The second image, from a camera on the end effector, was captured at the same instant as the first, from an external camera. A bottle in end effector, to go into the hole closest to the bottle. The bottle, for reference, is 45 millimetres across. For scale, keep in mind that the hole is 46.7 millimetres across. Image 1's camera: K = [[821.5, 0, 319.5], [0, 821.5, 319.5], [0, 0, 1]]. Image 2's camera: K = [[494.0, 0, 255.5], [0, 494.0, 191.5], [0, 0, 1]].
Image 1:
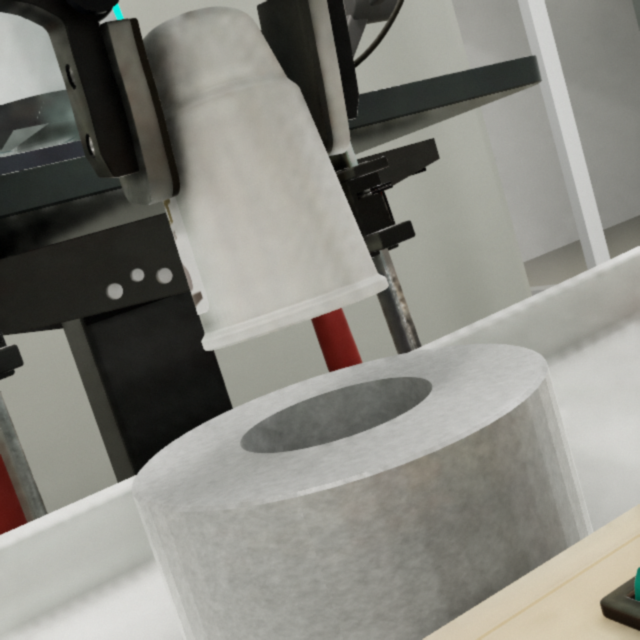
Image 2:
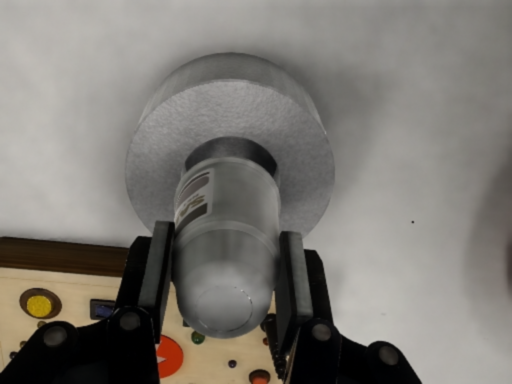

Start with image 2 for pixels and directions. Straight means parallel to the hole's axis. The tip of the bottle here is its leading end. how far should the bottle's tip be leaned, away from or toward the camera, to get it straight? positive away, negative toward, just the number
-5°
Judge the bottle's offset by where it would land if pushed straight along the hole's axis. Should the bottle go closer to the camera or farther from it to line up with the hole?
Farther
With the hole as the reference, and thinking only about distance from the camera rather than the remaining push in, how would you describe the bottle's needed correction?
Further from the camera
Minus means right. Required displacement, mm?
-1.1 mm
